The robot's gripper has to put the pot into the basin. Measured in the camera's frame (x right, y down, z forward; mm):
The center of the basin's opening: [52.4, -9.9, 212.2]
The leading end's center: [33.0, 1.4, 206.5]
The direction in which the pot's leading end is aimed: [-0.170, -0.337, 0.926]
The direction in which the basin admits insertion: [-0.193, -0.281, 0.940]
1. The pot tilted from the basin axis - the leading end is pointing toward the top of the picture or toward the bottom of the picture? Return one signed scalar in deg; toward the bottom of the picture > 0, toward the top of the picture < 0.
-3.3

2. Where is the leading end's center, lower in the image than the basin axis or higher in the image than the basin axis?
Lower

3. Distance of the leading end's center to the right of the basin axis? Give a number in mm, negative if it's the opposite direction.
-20.7

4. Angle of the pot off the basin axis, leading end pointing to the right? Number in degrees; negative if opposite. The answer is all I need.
+1.4
